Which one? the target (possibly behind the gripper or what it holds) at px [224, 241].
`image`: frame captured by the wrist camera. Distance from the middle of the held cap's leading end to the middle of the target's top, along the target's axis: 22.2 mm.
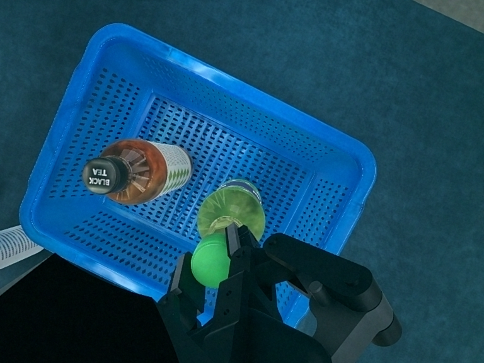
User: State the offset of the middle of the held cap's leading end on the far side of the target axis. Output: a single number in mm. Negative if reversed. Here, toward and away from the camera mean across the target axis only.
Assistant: 2.7
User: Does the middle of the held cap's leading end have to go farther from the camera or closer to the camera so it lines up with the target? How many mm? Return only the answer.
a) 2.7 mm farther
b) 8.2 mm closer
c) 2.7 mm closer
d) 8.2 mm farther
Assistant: c
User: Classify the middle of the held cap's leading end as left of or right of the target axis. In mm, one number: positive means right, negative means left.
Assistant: -0.7
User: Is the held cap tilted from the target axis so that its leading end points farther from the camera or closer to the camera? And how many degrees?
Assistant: Farther, 1 deg
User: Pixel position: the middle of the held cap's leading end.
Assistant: (218, 255)
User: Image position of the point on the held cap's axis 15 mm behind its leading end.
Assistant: (215, 263)
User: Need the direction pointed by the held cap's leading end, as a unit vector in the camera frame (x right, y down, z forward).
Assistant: [0.04, -0.07, 1.00]
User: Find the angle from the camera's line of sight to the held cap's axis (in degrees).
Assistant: 21 deg
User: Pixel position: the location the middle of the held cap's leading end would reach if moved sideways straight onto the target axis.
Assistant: (220, 251)
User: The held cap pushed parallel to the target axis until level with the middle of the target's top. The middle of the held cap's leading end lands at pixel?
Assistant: (222, 244)
